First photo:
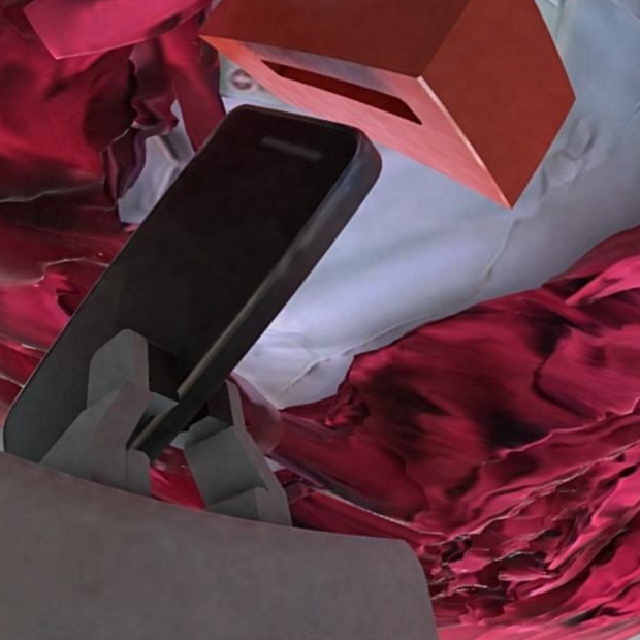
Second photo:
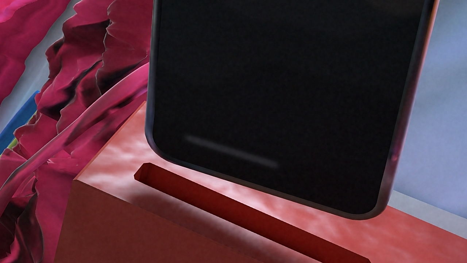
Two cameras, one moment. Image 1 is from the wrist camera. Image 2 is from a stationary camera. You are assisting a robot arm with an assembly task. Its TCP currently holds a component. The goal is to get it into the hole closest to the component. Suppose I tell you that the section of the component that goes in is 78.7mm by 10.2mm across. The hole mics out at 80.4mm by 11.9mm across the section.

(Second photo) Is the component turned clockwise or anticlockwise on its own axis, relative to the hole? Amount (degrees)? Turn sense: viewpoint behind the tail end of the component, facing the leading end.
Anticlockwise, 1 degree
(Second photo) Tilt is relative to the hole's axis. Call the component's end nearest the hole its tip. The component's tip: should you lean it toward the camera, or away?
toward
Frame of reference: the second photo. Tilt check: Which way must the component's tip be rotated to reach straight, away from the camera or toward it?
The tip must be rotated 5° toward the camera.
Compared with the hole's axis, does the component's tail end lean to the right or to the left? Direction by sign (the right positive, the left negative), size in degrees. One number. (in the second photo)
-8
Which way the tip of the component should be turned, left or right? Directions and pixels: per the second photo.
It should be turned to the left.
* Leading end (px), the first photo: (301, 119)
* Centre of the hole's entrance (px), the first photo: (326, 83)
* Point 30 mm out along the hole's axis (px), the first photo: (272, 160)
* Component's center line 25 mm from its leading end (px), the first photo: (253, 182)
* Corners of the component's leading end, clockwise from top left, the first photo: (241, 101), (365, 125), (384, 149), (258, 117)
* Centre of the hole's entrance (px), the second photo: (251, 219)
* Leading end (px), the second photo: (263, 184)
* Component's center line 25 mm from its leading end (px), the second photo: (273, 120)
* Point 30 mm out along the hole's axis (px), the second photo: (278, 144)
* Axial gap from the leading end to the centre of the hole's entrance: 14.4 mm
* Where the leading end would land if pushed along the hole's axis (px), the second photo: (251, 219)
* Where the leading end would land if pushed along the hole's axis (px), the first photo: (326, 83)
